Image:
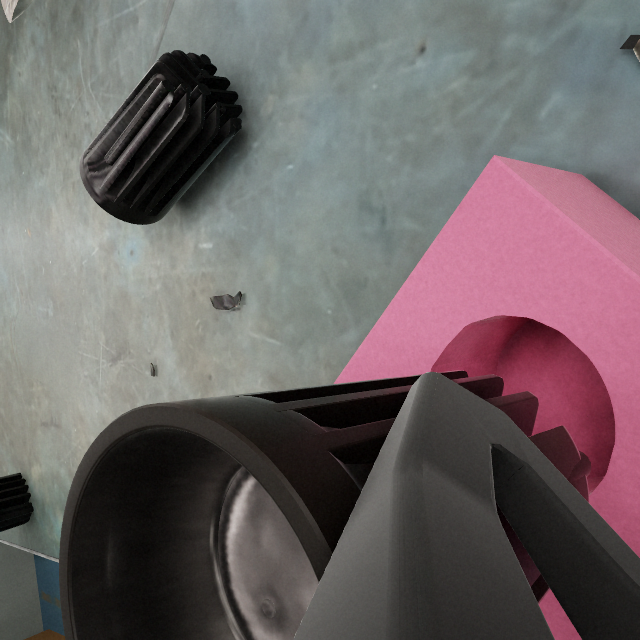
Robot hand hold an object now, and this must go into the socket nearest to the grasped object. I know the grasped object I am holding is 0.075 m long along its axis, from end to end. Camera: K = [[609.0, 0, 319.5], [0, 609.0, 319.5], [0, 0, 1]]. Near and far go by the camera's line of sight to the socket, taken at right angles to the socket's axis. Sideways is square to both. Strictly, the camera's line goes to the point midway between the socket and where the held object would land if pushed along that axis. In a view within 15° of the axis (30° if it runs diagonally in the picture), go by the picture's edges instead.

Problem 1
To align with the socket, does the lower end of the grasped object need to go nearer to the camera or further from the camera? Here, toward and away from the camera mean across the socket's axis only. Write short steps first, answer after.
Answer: Leading end at [479, 477], socket at [509, 415]
Gap along the axis ≈ 22.5 mm
Pushed straight in, it lands at [531, 451]
Its miss has a component of 3.3 px nearer to the camera
Scale that way ≈ 3.83 px/mm
Offset = 3.3 / 3.83 = 0.9 mm
Final answer: further
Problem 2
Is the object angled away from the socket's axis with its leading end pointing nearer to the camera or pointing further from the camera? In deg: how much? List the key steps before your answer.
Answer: Leading end at [479, 477]
50 mm back along its center line: [325, 559]
If it were straight, that would be at [296, 566]
The difference has a component of 27.9 px nearer to the camera
At about 4.41 px/mm, that's 27.9 / 4.41 = 6.3 mm
Its back end leans asin(6.3 / 50) = 7° that way, so its leading end points further from the camera
Final answer: further, 7 degrees
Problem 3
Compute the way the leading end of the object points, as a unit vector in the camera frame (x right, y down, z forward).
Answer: [0.63, -0.02, 0.78]
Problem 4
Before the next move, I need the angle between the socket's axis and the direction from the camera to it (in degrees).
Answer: 31 degrees
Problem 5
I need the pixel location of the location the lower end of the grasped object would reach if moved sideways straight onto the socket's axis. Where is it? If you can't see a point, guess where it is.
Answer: [455, 436]
